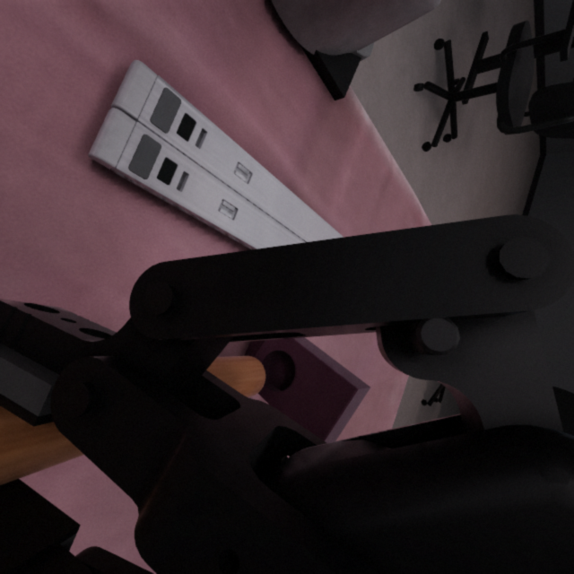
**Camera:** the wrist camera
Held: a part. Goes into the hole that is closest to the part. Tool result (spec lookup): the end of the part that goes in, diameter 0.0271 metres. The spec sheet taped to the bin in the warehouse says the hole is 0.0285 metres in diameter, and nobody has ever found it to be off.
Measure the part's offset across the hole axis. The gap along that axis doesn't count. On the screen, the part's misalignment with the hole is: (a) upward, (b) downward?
(b) downward
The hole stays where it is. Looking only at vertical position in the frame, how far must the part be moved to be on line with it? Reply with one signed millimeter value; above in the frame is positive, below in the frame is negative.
+3.9 mm
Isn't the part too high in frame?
No
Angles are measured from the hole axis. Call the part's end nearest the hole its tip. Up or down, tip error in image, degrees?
Up 3°
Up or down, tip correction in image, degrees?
Down 3°
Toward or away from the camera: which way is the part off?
Away from the camera
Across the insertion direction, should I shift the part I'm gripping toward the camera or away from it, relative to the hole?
I should shift it toward the camera.
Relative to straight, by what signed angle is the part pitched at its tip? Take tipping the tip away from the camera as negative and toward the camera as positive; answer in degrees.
-12°
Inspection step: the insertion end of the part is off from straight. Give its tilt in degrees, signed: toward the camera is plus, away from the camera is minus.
-12°
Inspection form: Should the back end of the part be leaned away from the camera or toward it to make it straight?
The back end should be leaned 12° away from the camera.
